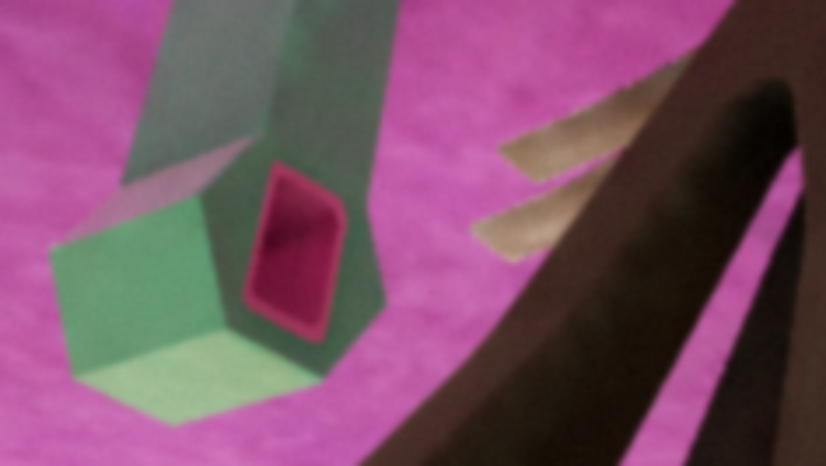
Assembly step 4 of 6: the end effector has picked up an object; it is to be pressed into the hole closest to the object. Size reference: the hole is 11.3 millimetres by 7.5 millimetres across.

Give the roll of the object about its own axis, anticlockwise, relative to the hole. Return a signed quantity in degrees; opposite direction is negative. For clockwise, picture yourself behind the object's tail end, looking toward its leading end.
-11
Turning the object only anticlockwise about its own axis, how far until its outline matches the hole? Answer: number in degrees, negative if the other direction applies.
11
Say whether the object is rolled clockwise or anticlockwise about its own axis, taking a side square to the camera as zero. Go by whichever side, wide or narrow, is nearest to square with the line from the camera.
Anticlockwise
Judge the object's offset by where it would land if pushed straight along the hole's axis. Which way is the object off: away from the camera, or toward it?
away
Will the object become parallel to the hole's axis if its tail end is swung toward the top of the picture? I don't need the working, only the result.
No
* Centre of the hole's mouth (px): [297, 251]
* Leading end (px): [500, 205]
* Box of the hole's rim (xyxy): [249, 172, 341, 332]
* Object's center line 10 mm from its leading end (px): [591, 160]
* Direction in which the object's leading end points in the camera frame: [-0.76, 0.39, 0.52]
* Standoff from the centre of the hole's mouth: 19.1 mm
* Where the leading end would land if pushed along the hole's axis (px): [330, 262]
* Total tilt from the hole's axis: 6 deg
